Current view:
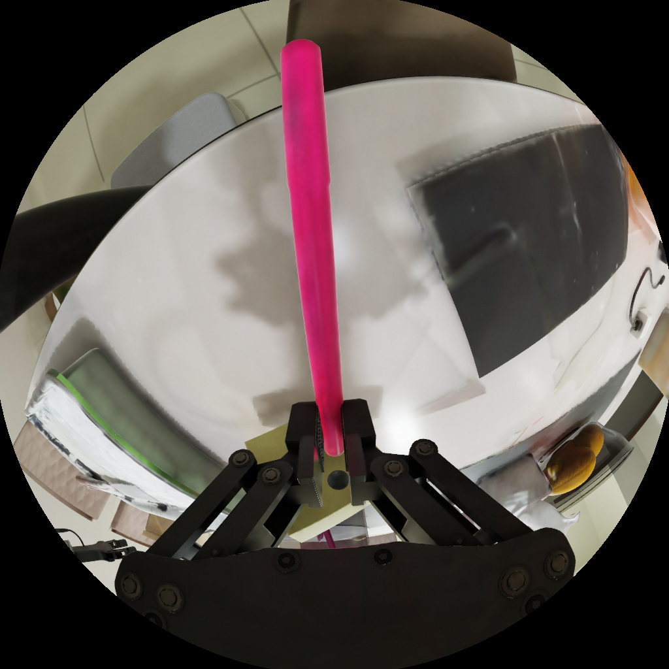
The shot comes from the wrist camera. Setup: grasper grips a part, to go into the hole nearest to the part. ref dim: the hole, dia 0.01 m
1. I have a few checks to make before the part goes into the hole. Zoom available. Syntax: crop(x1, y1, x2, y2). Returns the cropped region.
crop(270, 390, 390, 510)
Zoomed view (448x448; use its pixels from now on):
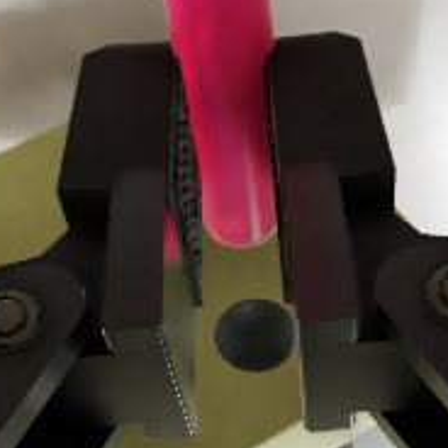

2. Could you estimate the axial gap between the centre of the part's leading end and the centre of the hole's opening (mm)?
25.3 mm

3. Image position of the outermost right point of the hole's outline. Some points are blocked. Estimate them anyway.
(294, 329)

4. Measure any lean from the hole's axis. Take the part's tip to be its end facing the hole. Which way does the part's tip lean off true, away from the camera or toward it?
Toward

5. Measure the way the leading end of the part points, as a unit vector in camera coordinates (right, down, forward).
[0.06, 0.88, 0.48]

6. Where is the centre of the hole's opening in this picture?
(256, 334)

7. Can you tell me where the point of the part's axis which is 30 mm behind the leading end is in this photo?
(221, 33)

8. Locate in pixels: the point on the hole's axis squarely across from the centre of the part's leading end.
(245, 254)

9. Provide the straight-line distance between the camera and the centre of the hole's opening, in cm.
12.1 cm

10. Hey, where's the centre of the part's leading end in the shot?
(243, 223)

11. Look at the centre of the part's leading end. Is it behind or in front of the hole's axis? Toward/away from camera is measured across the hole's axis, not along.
behind

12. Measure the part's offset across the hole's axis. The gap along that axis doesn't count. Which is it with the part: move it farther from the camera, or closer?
Move it closer to the camera, 3.9 mm.
